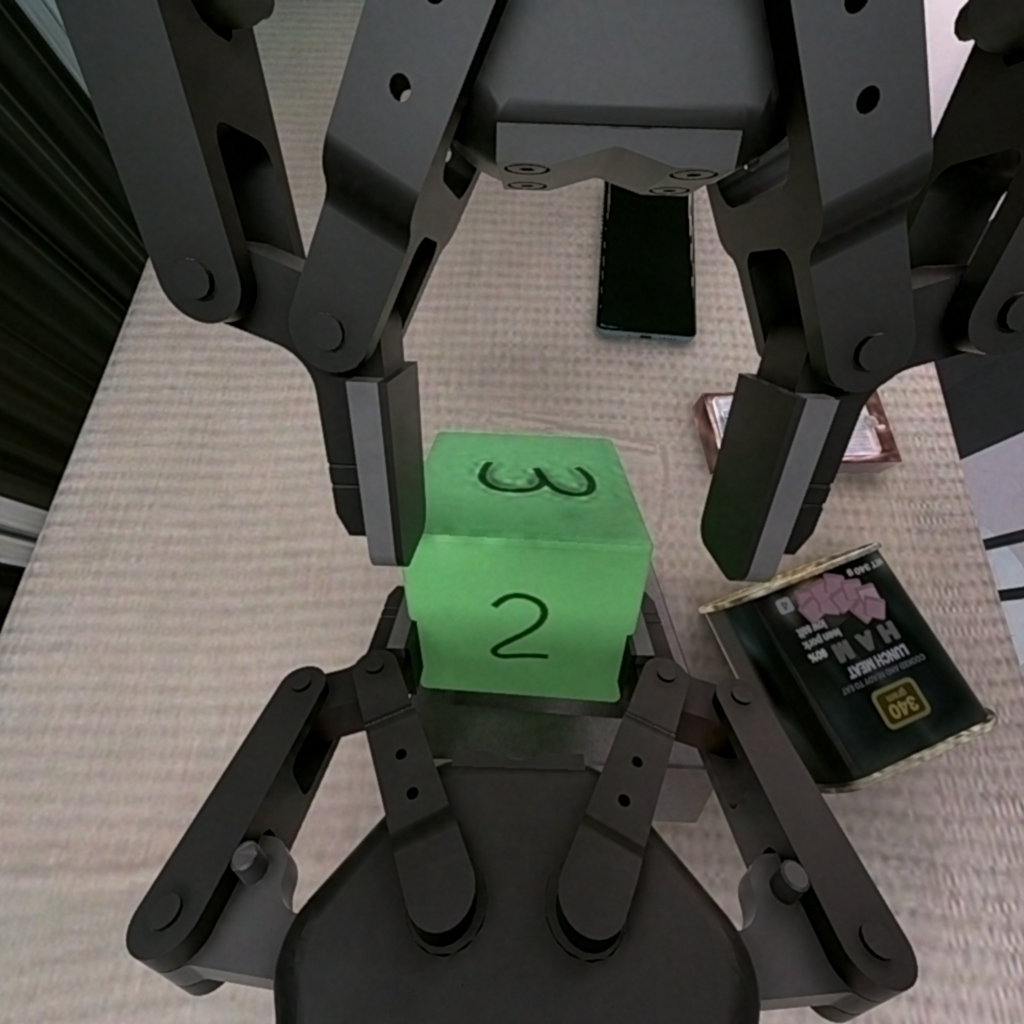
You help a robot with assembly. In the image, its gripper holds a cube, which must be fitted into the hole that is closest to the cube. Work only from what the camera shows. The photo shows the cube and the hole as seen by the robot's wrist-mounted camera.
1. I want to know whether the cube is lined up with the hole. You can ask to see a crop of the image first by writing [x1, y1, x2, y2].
[270, 380, 770, 880]
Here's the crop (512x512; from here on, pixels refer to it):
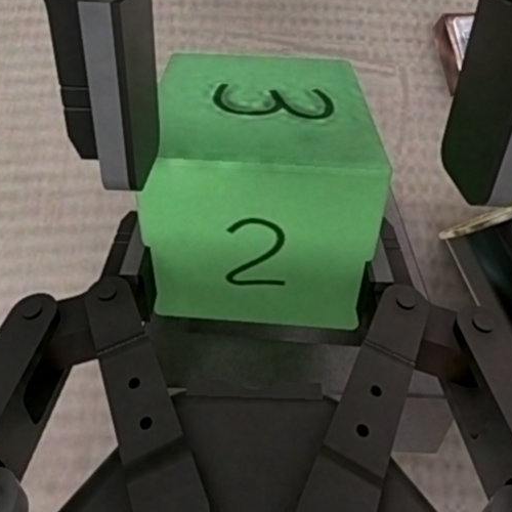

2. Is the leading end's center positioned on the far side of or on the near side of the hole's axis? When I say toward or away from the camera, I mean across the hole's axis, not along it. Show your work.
Leading end at (255, 246), hole at (274, 260)
Gap along the axis ≈ 15.7 mm
Pushed straight in, it lands at (255, 272)
Its miss has a component of 12.6 px to the near side
Scale that way ≈ 1.83 px/mm
Offset = 12.6 / 1.83 = 6.9 mm
Answer: Near side

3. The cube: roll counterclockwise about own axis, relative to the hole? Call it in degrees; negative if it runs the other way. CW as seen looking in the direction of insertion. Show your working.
Across its leading end, its midline runs from (169, 244) to (342, 248)
Matched to the hole, that would run from (169, 243) to (342, 249)
So it's rolled about 1° counterclockwise
Answer: +1

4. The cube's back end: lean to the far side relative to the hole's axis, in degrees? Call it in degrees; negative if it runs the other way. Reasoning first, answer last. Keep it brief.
Leading end at (255, 246)
50 mm back along its center line: (257, 145)
If it were straight, that would be at (257, 146)
The difference has a component of 1.1 px to the far side
At about 1.65 px/mm, that's 1.1 / 1.65 = 0.7 mm
Its back end leans asin(0.7 / 50) = 1° that way, so its leading end points to the near side
Answer: +1

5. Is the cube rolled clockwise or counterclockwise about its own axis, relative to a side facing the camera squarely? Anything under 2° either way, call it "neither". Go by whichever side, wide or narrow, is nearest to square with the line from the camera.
neither

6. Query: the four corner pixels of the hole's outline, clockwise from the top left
(200, 198), (346, 202), (377, 347), (175, 339)

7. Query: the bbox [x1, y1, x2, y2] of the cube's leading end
[150, 186, 358, 331]

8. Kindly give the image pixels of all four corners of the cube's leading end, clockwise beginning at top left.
(182, 186), (330, 189), (358, 331), (150, 325)

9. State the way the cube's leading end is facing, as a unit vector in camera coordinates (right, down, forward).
[-0.01, 0.84, 0.54]
